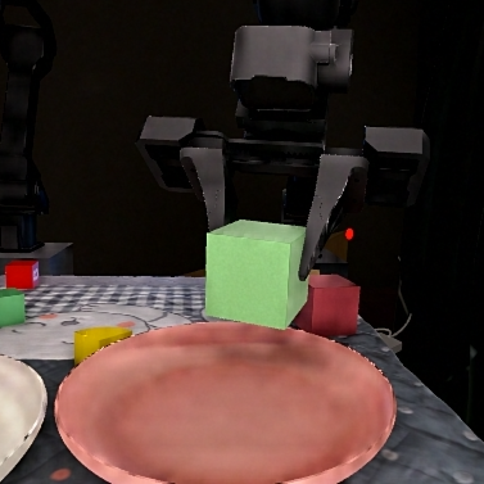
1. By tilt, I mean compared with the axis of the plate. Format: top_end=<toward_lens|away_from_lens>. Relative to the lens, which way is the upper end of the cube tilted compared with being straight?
top_end=toward_lens
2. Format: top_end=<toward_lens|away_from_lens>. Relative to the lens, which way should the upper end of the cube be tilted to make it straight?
top_end=away_from_lens
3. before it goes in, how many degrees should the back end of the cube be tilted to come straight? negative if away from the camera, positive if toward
-4°
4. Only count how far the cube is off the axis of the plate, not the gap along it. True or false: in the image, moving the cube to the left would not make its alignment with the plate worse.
True
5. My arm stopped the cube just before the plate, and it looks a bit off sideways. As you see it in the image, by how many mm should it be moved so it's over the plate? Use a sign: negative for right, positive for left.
+14.4 mm
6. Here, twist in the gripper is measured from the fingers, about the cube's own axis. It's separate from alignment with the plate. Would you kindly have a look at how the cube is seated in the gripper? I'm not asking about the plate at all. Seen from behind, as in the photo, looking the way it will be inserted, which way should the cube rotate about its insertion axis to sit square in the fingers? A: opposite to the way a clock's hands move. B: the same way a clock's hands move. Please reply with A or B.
A
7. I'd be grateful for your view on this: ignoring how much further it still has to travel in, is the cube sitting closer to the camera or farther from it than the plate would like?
farther
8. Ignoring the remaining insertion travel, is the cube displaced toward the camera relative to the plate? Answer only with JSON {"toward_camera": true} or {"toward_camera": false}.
{"toward_camera": false}
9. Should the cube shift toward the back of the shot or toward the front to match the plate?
Toward the front
